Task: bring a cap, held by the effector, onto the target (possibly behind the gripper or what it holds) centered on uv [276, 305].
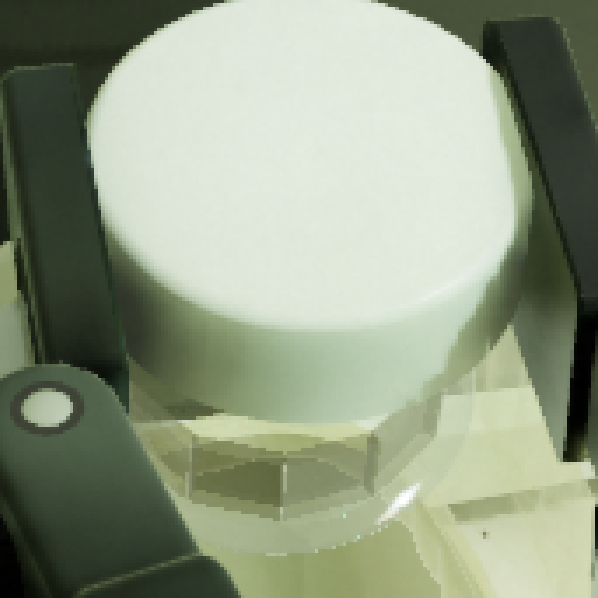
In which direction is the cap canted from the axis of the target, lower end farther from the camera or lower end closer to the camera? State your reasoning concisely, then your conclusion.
If it were straight, the cap would be seen about 34° from end-on
It's seen about 41° from end-on
Its back end leans 41 - 34 = 7° farther from the camera, so its lower end points closer to the camera
Answer: Closer
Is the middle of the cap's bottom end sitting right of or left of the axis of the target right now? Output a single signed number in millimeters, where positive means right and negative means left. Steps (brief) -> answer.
Lower end at [303, 251], target at [276, 305]
Gap along the axis ≈ 8.6 mm
Pushed straight on, it lands at [299, 303]
Its miss has a component of 22.5 px right
Scale that way ≈ 10.7 px/mm
Offset = 22.5 / 10.7 = 2.1 mm
Answer: 2.1
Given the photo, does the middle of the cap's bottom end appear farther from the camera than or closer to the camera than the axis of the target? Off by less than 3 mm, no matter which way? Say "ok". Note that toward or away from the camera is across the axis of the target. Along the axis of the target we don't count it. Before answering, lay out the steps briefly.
Lower end at [303, 251], target at [276, 305]
Gap along the axis ≈ 8.6 mm
Pushed straight on, it lands at [299, 303]
Its miss has a component of 4.1 px farther from the camera
Scale that way ≈ 8.95 px/mm
Offset = 4.1 / 8.95 = 0.5 mm
Answer: ok
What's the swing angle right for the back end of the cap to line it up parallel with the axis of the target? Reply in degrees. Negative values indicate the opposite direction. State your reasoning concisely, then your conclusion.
Lower end at [303, 251]
10 mm back along its center line: [307, 176]
If it were straight, that would be at [308, 187]
The difference has a component of 1.7 px left
At about 11.33 px/mm, that's 1.7 / 11.33 = 0.2 mm
Its back end leans asin(0.2 / 10) = 1° that way, so its lower end points right
Answer: 1
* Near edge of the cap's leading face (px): [290, 425]
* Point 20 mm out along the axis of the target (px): [285, 180]
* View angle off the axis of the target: 33°
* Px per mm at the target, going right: 10.7
